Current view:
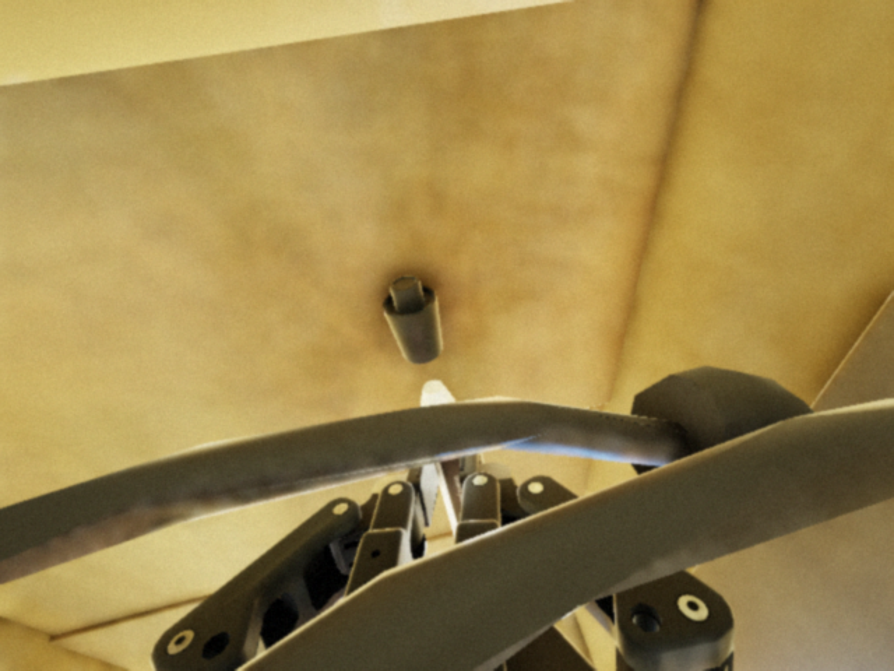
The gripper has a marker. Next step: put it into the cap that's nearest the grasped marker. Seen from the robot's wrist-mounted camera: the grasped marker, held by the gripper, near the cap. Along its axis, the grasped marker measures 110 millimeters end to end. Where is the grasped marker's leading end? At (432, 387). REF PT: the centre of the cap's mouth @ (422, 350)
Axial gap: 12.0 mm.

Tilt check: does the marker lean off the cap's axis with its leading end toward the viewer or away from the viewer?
away
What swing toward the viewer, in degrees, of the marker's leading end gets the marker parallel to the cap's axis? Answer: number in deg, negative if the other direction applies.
5
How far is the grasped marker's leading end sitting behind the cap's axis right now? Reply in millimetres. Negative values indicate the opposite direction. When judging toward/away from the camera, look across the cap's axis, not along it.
-8.6
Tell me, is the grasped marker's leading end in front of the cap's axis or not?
yes
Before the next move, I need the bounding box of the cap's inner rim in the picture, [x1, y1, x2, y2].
[404, 337, 441, 363]
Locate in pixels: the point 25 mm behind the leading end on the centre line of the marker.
(444, 430)
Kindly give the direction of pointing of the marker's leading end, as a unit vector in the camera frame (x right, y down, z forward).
[-0.17, -0.82, -0.55]
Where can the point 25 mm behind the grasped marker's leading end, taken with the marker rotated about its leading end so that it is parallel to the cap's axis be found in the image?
(443, 426)
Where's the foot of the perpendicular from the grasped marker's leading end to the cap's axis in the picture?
(428, 372)
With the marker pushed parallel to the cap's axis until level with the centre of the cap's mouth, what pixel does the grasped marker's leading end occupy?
(426, 364)
